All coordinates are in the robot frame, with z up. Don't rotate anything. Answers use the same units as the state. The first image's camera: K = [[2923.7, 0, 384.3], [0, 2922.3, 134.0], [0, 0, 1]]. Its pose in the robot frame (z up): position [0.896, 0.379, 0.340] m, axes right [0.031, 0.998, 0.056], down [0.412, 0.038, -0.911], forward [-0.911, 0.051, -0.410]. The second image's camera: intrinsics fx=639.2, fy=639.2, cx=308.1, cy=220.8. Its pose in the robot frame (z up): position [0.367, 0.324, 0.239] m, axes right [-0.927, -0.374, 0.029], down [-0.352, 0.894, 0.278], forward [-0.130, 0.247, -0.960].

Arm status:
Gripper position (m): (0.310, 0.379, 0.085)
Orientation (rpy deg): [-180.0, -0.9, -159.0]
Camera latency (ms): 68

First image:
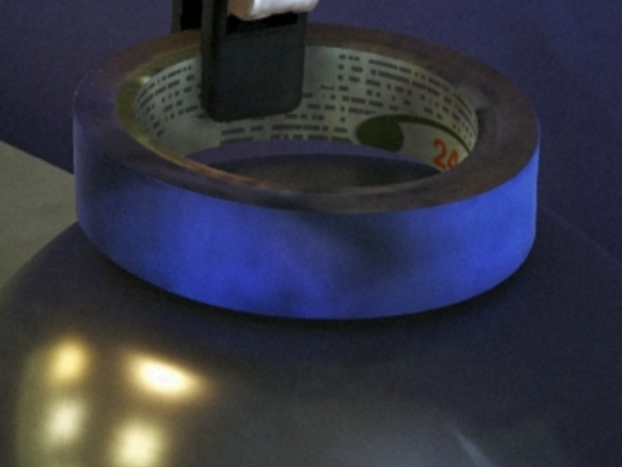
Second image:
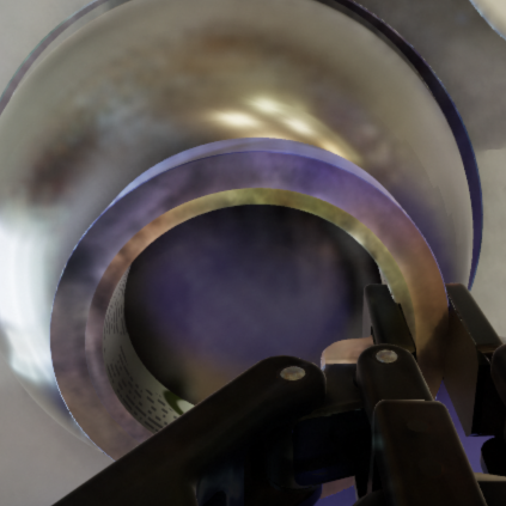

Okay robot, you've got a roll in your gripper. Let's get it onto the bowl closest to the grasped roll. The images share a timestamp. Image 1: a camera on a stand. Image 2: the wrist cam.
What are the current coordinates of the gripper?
(0.310, 0.379, 0.085)
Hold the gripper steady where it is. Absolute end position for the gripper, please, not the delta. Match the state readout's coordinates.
(0.310, 0.379, 0.085)
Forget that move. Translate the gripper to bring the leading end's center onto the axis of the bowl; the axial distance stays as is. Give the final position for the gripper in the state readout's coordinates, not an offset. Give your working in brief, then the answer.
Now at (0.310, 0.379, 0.085)
Move by (0.011, 0.008, 0.000)
x: 0.310 + 0.011 = 0.321
y: 0.379 + 0.008 = 0.387
z: 0.085 + 0.000 = 0.085
Answer: (0.321, 0.387, 0.085)
